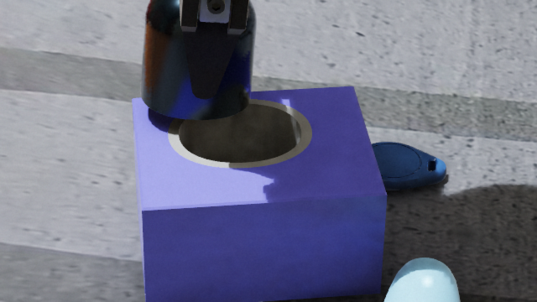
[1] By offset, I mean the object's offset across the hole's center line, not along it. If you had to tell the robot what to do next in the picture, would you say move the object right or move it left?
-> I'd say move it right.

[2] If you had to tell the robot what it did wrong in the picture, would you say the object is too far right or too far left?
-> I'd say it's too far left.

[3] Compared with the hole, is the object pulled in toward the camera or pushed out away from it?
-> Pushed out

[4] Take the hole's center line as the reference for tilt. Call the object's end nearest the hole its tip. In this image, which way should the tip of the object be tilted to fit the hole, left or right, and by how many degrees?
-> Right, 5 degrees

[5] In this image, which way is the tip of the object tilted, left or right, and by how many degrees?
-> Left, 5 degrees
